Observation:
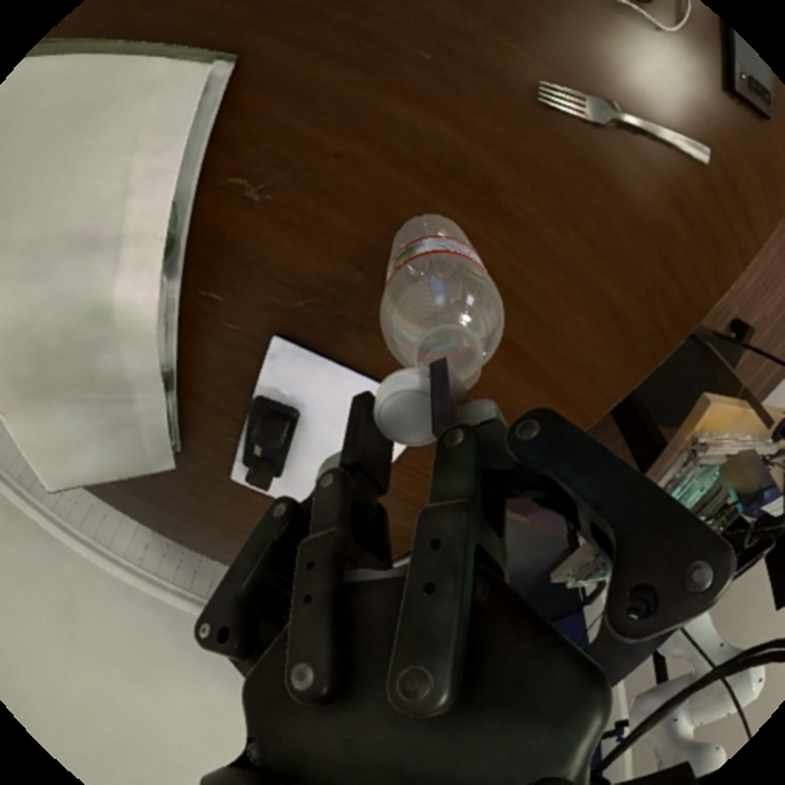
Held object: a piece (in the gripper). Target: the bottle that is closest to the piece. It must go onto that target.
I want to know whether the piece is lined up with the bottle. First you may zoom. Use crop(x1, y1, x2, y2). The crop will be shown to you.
crop(310, 270, 530, 490)
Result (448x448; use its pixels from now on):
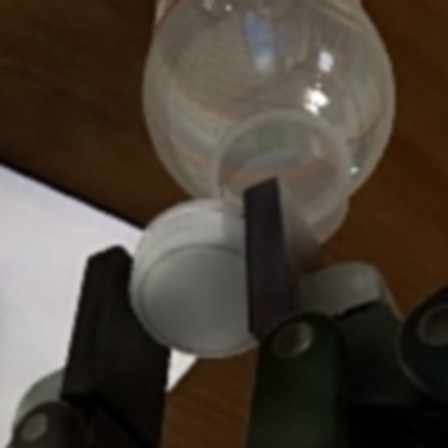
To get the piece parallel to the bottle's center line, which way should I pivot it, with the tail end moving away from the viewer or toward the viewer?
away
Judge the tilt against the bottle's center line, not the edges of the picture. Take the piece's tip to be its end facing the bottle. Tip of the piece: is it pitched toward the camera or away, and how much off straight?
Away, 6°
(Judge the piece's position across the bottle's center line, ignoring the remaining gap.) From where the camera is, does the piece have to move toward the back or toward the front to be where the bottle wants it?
front
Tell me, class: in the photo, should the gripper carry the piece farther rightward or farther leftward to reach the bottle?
It should carry it farther rightward.
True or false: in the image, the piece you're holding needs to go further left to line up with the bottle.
False
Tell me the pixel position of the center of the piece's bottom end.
[210, 265]
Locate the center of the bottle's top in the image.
[285, 204]
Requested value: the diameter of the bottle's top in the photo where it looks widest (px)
128 px
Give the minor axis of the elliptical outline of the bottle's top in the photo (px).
105 px
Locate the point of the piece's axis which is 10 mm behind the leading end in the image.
[206, 296]
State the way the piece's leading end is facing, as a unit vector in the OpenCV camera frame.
[0.12, -0.53, 0.84]
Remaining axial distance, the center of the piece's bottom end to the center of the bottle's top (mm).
8 mm
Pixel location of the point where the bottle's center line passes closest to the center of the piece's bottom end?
[289, 229]
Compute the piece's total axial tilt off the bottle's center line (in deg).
7 deg
